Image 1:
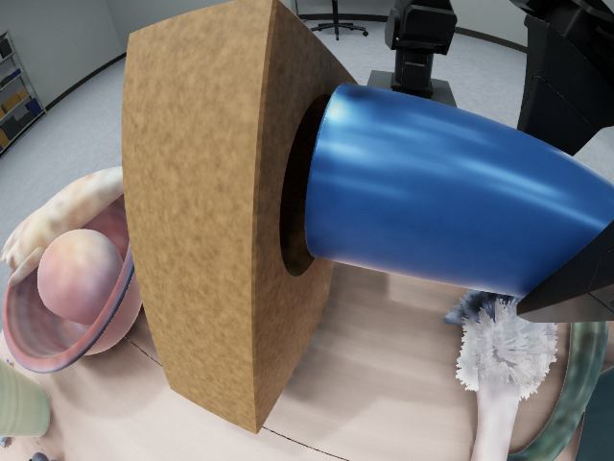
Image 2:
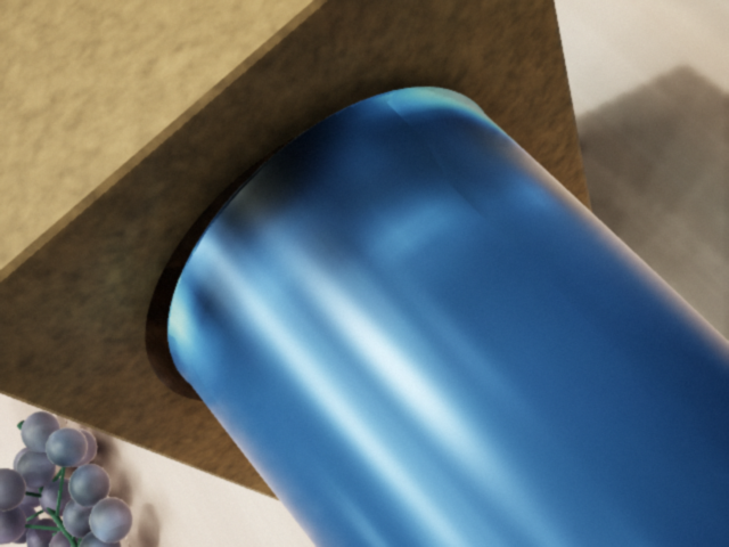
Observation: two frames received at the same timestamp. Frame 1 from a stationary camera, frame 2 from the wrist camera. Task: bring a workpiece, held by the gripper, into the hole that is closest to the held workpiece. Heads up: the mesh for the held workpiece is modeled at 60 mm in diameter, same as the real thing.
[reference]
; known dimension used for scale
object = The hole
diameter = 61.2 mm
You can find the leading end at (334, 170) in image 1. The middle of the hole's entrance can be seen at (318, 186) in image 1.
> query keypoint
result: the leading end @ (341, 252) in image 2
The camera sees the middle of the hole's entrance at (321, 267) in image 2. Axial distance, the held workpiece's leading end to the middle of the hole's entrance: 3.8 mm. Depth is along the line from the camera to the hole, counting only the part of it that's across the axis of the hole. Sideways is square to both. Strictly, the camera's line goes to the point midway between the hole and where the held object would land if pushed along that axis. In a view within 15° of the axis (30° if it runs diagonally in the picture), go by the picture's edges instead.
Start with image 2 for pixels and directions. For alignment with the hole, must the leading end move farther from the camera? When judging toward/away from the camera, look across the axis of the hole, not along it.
Yes
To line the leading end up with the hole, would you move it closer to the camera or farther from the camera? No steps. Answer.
Farther
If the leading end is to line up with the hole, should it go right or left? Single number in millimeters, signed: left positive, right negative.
3.9
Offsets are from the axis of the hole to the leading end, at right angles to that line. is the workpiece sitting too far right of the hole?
yes
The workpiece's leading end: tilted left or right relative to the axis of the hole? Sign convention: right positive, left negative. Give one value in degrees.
-1
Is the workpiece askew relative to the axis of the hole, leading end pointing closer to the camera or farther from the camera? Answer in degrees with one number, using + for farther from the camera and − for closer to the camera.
-1
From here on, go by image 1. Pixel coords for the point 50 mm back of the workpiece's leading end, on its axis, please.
(476, 203)
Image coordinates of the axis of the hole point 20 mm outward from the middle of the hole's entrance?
(377, 198)
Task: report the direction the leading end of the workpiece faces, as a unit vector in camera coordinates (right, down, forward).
[-0.94, -0.23, 0.25]
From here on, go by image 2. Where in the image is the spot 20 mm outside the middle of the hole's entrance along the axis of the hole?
(395, 354)
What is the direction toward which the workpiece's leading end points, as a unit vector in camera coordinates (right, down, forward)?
[-0.60, -0.65, 0.47]
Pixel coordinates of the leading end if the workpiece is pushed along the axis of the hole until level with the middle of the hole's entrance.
(327, 236)
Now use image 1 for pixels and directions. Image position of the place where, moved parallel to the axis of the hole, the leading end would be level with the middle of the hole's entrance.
(323, 168)
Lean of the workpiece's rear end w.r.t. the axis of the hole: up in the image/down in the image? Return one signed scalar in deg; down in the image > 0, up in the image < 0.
1
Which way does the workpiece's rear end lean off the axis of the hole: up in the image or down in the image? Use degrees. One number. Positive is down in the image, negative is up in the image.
1
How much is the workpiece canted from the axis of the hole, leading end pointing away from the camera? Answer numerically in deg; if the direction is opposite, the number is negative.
-1
